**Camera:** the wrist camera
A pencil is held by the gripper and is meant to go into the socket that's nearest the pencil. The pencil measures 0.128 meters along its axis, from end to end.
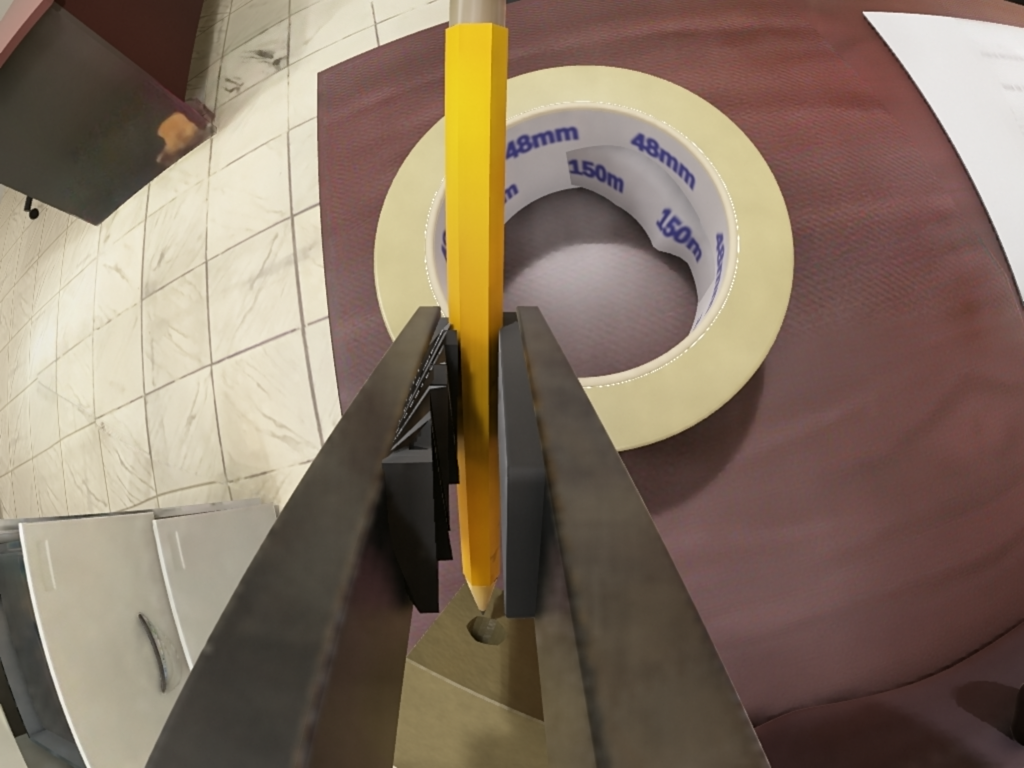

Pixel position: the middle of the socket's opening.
x=487, y=630
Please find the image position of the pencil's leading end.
x=483, y=614
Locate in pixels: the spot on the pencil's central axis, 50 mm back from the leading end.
x=478, y=459
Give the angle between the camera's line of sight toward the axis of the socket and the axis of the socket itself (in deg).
47 degrees
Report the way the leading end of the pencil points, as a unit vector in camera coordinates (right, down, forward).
[-0.02, 0.86, 0.51]
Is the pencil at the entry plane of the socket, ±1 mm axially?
No
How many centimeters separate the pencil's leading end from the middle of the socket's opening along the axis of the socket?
0.56 cm
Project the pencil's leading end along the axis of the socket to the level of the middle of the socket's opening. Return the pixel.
x=477, y=629
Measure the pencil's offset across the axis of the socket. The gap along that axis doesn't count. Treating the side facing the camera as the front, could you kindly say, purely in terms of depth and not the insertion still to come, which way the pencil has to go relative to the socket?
Toward the back
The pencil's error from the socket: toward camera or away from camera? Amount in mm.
Toward camera, 0.7 mm.
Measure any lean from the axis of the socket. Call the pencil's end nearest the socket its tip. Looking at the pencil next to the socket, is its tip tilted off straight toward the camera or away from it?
Its tip is tilted off away from the camera.
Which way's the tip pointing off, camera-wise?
Away from the camera.
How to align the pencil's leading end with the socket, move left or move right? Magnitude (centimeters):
Right, 0.24 cm
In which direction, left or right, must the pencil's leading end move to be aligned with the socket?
Right
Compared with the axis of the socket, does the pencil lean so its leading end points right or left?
Right
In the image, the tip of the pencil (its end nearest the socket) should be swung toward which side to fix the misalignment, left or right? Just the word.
left
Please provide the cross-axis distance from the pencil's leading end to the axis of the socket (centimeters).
0.25 cm
